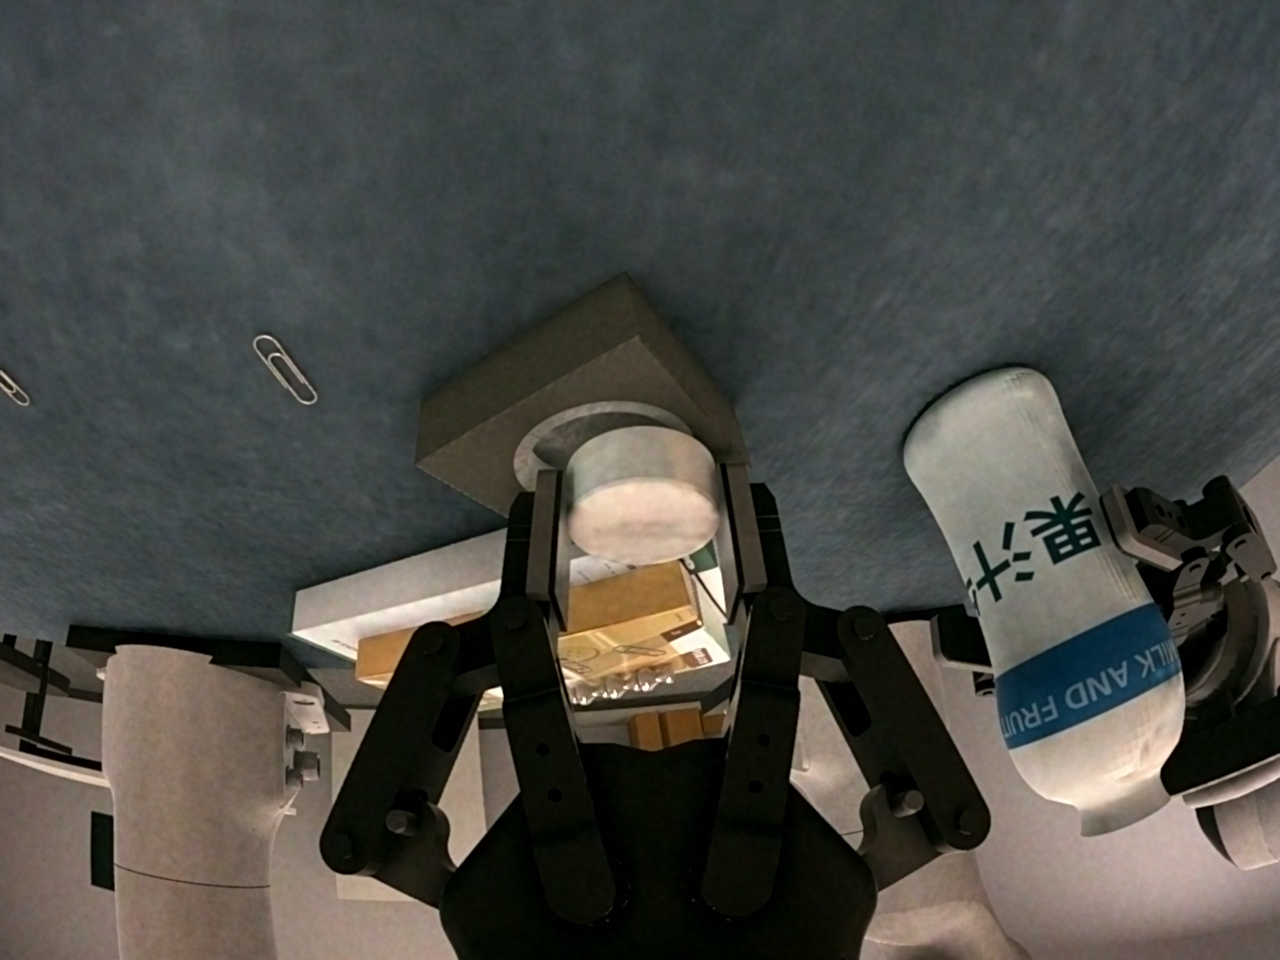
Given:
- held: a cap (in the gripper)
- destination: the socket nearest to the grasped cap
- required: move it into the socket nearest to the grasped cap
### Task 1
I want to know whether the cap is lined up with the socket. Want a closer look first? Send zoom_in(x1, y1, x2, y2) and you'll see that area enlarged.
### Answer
zoom_in(440, 280, 820, 660)
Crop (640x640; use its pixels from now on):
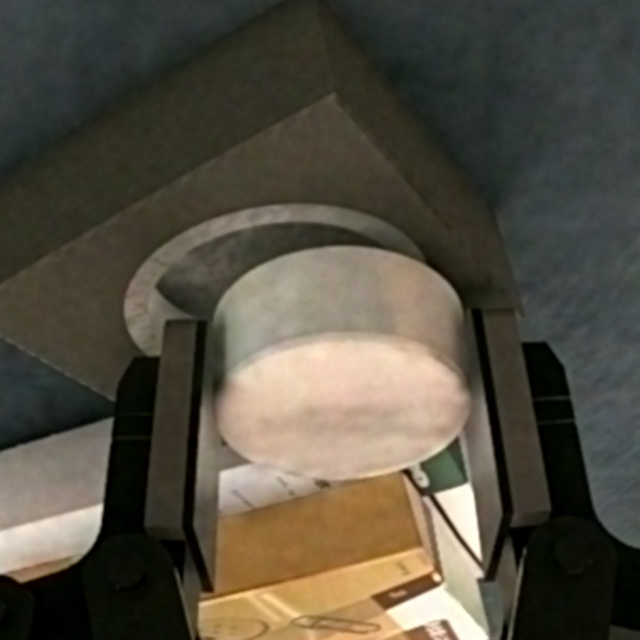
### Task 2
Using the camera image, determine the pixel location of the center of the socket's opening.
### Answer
(278, 306)
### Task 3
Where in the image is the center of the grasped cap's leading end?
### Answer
(338, 329)
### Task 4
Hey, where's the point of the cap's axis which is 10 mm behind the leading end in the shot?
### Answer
(341, 380)
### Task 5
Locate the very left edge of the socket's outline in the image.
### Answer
(151, 327)
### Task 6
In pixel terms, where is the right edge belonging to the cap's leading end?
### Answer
(463, 320)
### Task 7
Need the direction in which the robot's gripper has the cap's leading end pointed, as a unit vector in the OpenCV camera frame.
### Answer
[-0.04, -0.79, 0.61]
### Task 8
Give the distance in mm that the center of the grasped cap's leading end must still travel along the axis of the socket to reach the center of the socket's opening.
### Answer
3 mm
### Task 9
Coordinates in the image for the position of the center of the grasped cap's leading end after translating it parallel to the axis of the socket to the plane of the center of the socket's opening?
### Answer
(335, 315)
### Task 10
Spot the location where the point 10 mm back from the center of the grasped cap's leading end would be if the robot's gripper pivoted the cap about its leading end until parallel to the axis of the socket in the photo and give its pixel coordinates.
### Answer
(347, 382)
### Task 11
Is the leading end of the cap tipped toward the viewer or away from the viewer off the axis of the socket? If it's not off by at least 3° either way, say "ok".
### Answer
away
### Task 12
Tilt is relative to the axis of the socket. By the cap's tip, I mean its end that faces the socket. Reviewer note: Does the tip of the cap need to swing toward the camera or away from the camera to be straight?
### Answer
The tip needs to swing 4° toward the camera.
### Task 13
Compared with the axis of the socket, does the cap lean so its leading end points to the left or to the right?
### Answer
right
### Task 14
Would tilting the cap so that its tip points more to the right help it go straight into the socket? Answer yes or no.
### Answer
no
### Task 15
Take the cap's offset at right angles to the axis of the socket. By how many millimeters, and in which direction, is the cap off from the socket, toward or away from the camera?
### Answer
5 mm away from the camera
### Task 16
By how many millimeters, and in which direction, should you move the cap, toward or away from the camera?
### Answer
5 mm toward the camera
